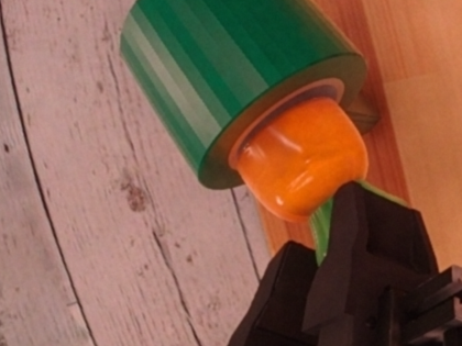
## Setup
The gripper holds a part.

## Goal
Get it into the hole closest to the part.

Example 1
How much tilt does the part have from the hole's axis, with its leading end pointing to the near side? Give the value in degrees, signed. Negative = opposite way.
-3

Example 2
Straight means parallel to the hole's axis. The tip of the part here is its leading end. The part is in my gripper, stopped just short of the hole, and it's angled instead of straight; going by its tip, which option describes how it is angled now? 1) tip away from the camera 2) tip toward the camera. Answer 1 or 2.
1

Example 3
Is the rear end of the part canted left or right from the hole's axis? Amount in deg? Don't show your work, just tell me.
1 deg left

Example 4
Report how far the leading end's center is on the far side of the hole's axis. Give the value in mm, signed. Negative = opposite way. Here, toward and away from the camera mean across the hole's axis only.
3

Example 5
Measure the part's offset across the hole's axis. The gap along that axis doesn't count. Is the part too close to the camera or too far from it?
Too far
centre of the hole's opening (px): (287, 127)
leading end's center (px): (286, 137)
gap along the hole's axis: 1 mm
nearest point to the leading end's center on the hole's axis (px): (290, 130)
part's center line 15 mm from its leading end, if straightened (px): (314, 174)
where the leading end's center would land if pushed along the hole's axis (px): (283, 134)
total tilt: 3 deg
